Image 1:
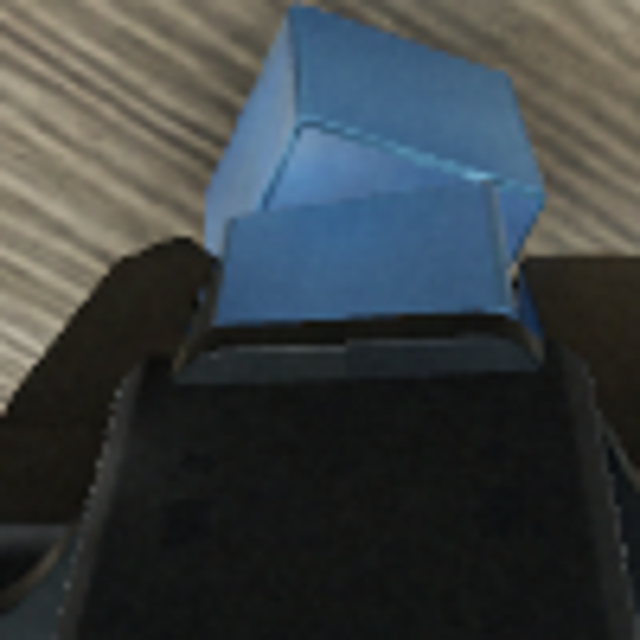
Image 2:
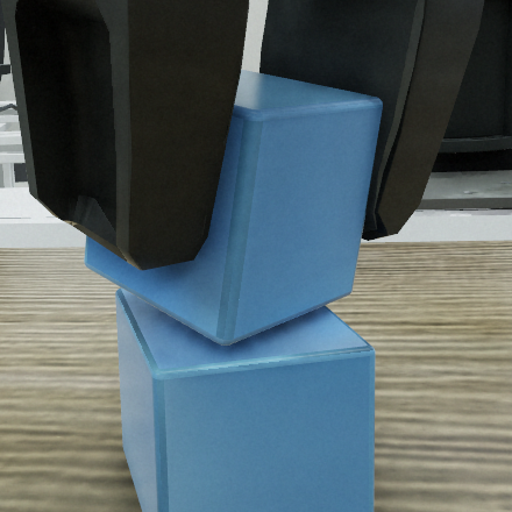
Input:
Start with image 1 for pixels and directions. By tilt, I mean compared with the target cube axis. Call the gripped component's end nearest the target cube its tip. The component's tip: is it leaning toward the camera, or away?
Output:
away
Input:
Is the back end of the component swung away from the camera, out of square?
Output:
No
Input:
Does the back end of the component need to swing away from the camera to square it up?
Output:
Yes
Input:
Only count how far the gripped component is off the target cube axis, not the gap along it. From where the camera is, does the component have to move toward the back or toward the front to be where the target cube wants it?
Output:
front
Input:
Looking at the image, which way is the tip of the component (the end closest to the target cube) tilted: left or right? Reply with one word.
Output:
right
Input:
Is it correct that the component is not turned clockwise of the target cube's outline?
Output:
Yes
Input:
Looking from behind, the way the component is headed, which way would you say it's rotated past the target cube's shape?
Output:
Counterclockwise.
